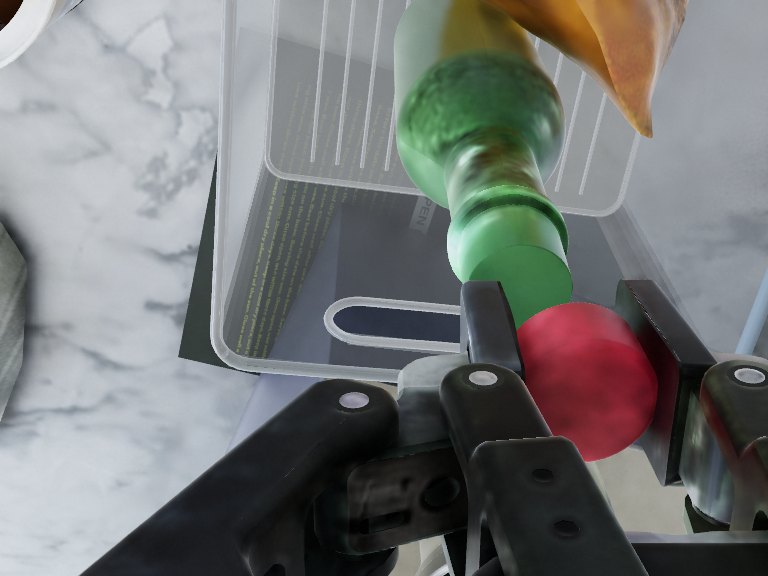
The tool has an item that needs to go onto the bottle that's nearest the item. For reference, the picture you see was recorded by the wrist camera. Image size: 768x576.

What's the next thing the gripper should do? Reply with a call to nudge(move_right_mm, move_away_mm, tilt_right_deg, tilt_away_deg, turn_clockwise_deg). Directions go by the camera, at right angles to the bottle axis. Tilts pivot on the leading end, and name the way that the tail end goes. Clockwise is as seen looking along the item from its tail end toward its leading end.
nudge(-5.6, -2.3, -3, 4, 0)

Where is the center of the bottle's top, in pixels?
[519, 292]

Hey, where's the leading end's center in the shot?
[569, 362]

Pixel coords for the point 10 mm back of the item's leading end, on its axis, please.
[582, 393]

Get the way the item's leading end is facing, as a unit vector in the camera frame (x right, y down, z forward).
[-0.02, -0.44, 0.90]

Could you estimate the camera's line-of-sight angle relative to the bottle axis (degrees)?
32.0

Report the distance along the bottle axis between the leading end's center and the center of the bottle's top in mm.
23 mm

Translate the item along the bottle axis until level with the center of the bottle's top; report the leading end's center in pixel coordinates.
[549, 294]
